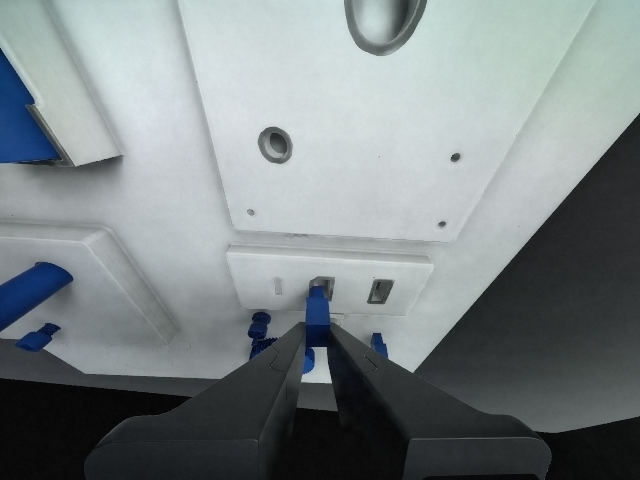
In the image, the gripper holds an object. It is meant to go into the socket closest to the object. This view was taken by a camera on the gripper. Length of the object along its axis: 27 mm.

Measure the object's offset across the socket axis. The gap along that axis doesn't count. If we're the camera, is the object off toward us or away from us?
away from us
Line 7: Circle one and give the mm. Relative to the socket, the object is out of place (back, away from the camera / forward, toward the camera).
Back, away from the camera, 3.8 mm
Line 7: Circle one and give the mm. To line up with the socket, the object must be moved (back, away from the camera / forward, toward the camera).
Forward, toward the camera, 3.8 mm
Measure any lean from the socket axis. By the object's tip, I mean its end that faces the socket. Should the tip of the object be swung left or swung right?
It should be swung right.
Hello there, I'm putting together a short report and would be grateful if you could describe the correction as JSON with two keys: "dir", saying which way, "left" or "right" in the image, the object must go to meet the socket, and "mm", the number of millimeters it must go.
{"dir": "right", "mm": 3.4}
